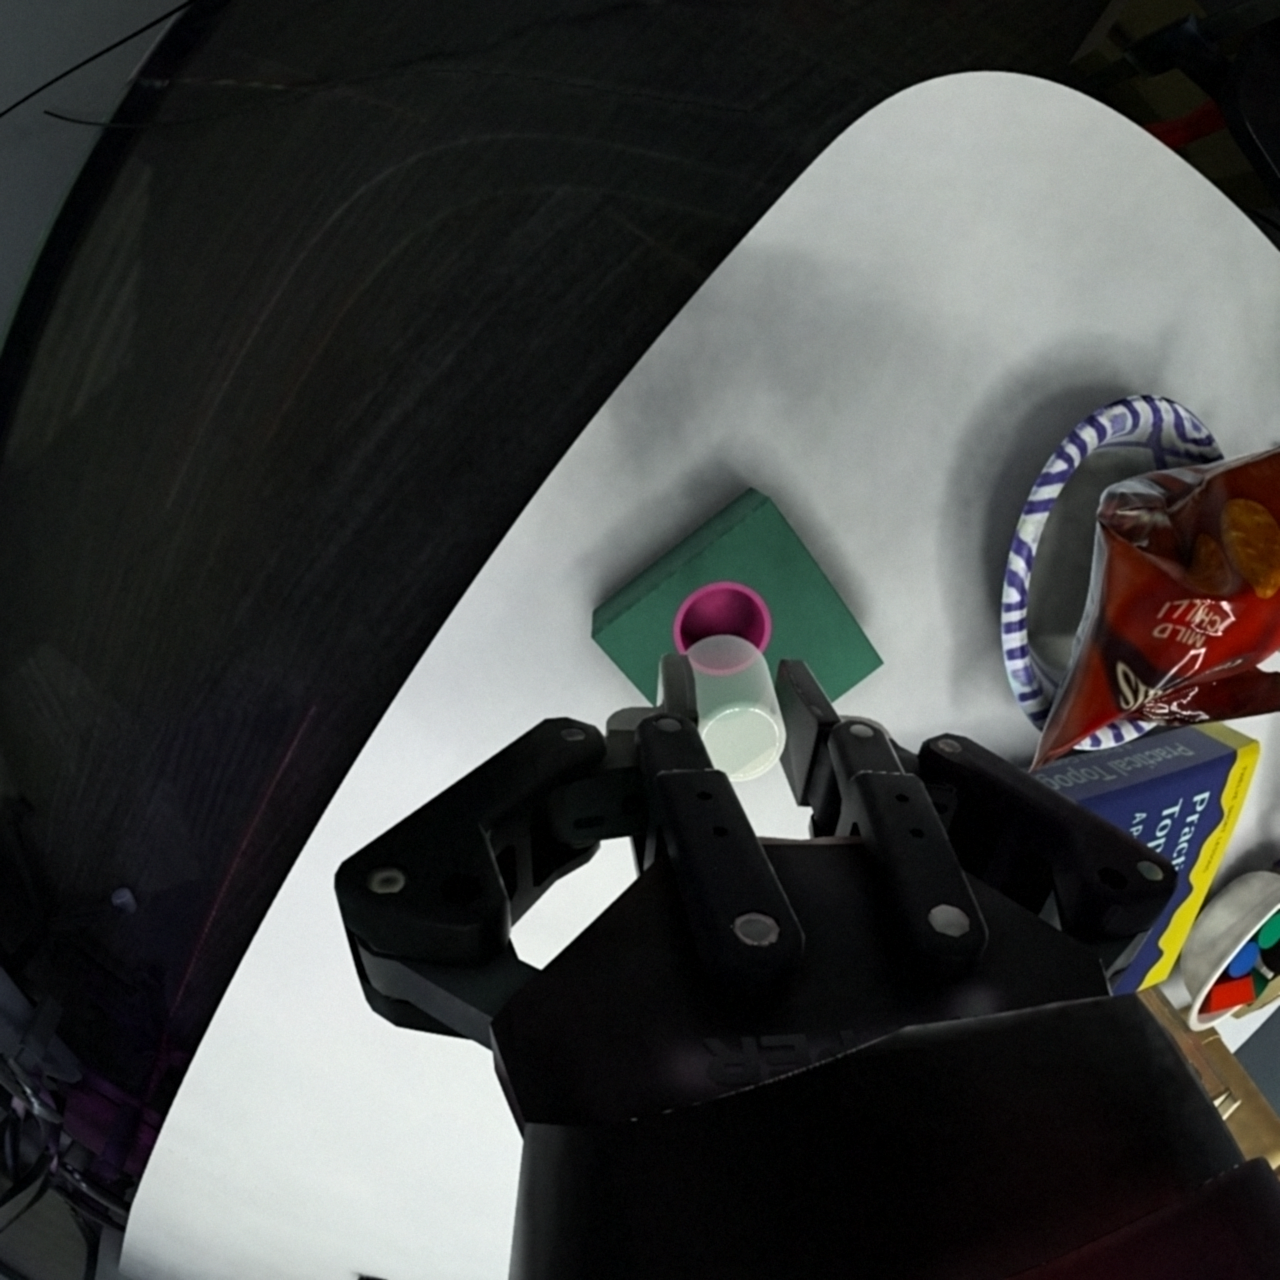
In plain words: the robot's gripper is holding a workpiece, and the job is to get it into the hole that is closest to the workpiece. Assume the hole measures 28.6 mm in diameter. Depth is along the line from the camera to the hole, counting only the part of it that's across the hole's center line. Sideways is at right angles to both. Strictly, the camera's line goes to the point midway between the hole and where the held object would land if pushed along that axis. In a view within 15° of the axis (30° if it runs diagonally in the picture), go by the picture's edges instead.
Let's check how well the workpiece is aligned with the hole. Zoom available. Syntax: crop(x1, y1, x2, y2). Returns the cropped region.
crop(590, 520, 850, 780)
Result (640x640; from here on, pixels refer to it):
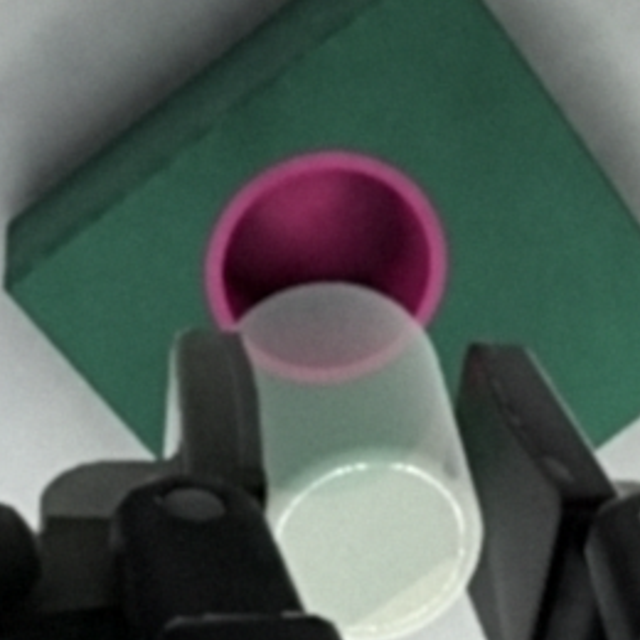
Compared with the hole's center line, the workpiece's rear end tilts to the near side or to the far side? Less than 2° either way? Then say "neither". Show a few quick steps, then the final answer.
If it were straight, the workpiece would be seen about 26° from end-on
It's seen about 26° from end-on
Its rear end leans 26 - 26 = 0°
Answer: neither
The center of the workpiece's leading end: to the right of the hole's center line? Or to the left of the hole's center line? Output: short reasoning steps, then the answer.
Leading end at [323, 392], hole at [327, 270]
Gap along the axis ≈ 36.0 mm
Pushed straight in, it lands at [279, 284]
Its miss has a component of 49.8 px left
Scale that way ≈ 7.43 px/mm
Offset = 49.8 / 7.43 = 6.7 mm
Answer: Left
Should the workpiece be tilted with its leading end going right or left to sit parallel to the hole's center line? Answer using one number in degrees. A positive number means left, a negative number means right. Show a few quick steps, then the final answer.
Leading end at [323, 392]
30 mm back along its center line: [361, 523]
If it were straight, that would be at [373, 516]
The difference has a component of 13.9 px left
At about 10.31 px/mm, that's 13.9 / 10.31 = 1.3 mm
Its rear end leans asin(1.3 / 30) = 2° that way, so its leading end points right
Answer: 2
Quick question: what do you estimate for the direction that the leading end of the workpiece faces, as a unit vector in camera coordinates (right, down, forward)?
[-0.01, -0.37, 0.93]
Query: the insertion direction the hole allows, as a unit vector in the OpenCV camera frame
[-0.05, -0.35, 0.94]
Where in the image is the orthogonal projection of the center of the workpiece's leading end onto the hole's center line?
[380, 375]
